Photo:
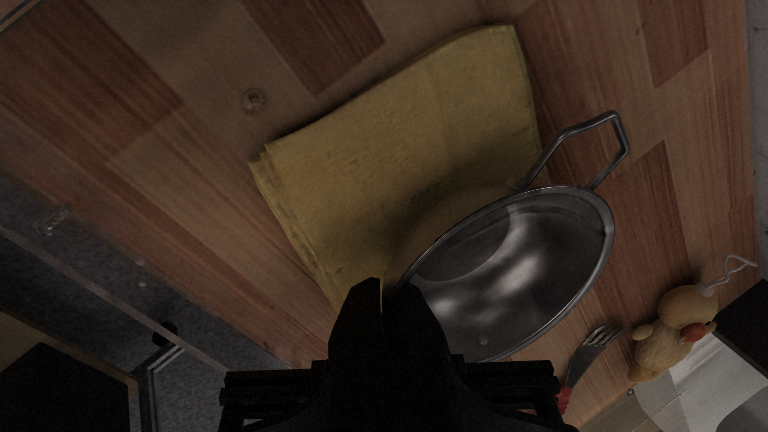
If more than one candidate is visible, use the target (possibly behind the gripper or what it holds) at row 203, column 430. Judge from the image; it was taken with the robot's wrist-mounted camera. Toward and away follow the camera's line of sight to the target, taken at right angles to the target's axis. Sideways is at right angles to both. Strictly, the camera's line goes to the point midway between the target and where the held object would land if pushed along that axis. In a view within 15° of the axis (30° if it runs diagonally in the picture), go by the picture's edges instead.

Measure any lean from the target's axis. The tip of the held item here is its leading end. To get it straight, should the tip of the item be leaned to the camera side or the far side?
Lean it 6.7° to the far side.

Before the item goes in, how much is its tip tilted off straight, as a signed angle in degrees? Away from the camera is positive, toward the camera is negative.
-6.7°

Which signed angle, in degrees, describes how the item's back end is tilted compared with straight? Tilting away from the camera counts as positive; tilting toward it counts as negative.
+6.7°

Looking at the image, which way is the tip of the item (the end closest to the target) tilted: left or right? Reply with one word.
right

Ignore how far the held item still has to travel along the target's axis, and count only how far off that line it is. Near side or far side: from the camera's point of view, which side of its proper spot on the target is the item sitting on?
Far side
